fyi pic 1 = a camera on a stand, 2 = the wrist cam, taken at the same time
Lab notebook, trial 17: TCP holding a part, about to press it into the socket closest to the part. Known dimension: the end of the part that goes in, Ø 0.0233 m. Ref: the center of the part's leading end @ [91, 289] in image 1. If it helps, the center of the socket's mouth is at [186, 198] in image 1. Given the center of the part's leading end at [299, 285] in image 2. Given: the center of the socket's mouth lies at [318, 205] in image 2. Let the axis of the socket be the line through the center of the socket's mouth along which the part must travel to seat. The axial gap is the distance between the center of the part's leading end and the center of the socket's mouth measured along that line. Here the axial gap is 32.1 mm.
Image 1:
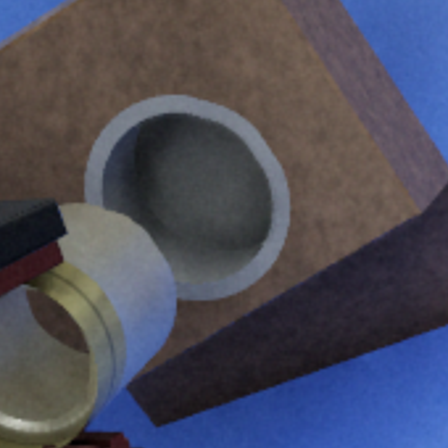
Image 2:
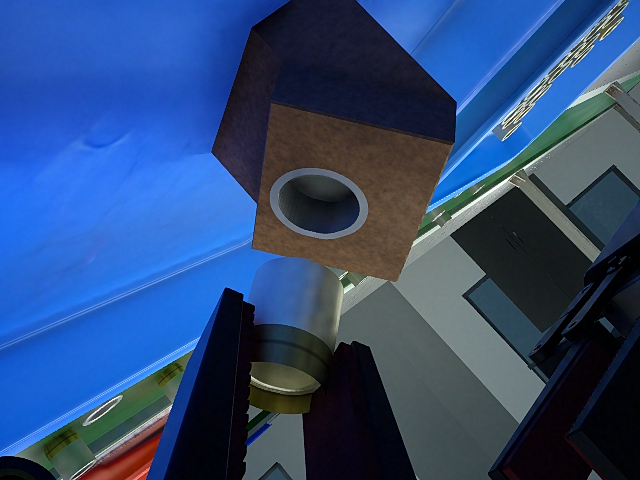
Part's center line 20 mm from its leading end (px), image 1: [36, 341]
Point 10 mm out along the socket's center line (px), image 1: [163, 222]
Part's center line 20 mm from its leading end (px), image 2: [284, 351]
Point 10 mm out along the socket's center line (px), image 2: [312, 230]
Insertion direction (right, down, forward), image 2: [0.16, -0.74, 0.65]
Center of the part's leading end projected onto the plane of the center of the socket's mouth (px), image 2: [319, 198]
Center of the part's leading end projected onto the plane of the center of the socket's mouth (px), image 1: [170, 210]
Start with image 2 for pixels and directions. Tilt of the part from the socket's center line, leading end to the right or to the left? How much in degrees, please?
0°
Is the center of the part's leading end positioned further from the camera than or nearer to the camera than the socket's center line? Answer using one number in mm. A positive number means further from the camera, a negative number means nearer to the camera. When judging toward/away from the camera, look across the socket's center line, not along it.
-3
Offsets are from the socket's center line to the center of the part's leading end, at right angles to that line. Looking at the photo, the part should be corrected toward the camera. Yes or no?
No
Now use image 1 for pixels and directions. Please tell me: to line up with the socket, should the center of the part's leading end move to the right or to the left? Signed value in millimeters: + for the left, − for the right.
-2
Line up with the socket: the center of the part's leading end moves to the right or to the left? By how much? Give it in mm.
2 mm right
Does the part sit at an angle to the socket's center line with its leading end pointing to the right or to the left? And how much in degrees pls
0°
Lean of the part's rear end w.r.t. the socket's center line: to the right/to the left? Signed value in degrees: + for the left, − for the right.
0
